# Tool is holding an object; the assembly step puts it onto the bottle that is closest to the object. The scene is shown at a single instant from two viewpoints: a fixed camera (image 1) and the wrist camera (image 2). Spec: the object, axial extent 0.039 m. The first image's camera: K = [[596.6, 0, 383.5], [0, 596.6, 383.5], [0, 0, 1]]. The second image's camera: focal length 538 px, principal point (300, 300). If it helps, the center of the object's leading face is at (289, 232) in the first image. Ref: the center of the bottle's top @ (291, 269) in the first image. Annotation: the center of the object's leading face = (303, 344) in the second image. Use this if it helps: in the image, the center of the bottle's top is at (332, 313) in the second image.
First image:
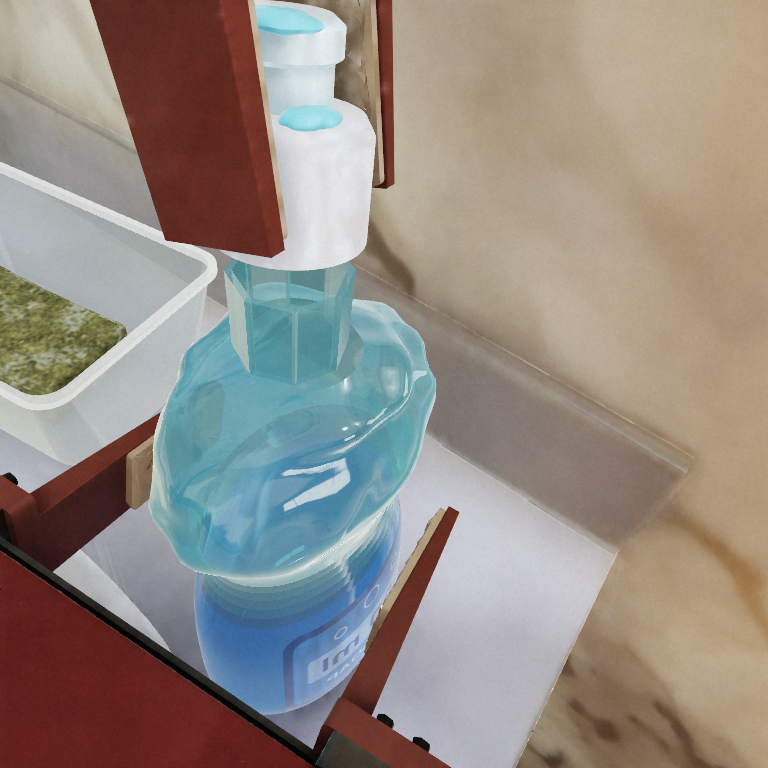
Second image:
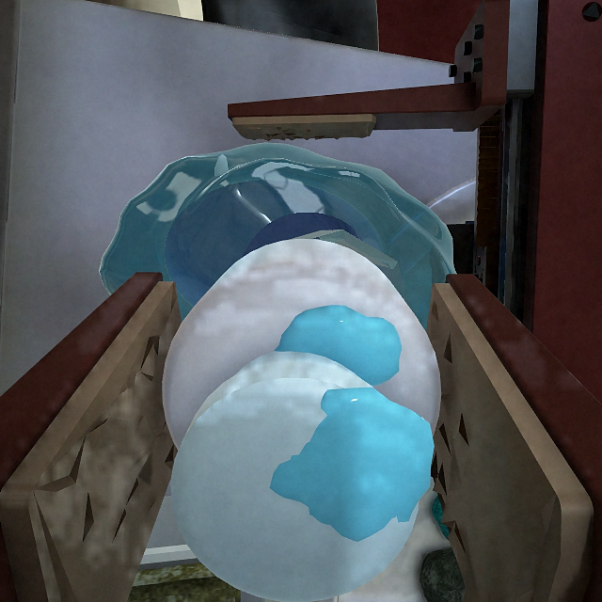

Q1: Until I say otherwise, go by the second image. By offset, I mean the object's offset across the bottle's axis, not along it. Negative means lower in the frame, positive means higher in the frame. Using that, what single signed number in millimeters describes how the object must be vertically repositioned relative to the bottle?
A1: +4 mm
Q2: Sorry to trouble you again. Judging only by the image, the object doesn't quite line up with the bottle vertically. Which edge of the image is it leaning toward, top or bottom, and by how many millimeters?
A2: Bottom, 4 mm
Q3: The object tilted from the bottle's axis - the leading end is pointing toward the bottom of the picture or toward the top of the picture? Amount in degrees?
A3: up, 5 deg
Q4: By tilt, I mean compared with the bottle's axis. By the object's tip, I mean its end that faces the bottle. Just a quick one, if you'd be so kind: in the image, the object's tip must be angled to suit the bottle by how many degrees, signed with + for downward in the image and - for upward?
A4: +5°
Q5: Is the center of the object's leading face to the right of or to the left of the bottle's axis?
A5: left
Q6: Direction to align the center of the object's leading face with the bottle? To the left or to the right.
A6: right
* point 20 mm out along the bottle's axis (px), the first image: (291, 177)
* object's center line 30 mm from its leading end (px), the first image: (291, 66)
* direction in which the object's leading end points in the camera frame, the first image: [-0.11, 0.77, 0.62]
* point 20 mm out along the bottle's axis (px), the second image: (364, 338)
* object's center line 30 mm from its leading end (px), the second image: (298, 440)
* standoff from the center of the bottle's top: 4 mm
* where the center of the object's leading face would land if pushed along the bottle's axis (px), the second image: (300, 339)
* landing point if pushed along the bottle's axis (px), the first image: (289, 249)
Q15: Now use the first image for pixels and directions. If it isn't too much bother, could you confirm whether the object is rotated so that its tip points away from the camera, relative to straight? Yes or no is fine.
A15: No
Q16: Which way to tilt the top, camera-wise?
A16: Toward the camera.
